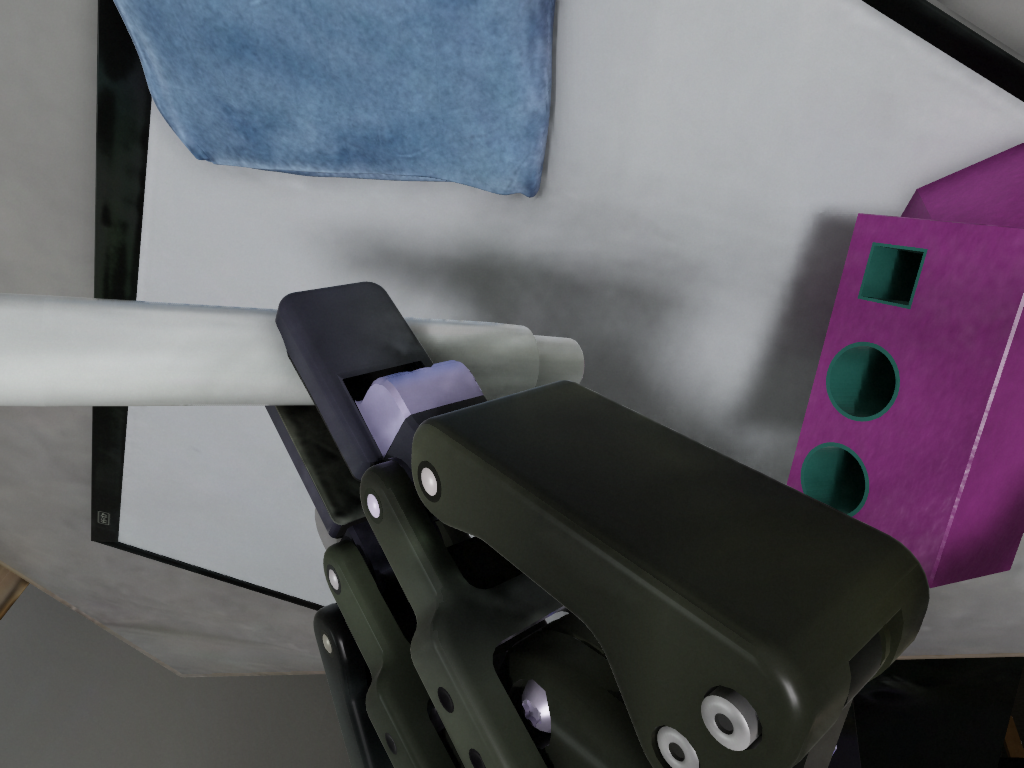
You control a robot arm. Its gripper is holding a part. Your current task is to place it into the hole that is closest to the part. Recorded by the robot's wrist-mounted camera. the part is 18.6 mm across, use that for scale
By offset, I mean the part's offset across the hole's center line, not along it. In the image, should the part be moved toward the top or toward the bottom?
Bottom

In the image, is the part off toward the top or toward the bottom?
Top

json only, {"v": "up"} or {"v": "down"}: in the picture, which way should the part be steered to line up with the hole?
{"v": "down"}
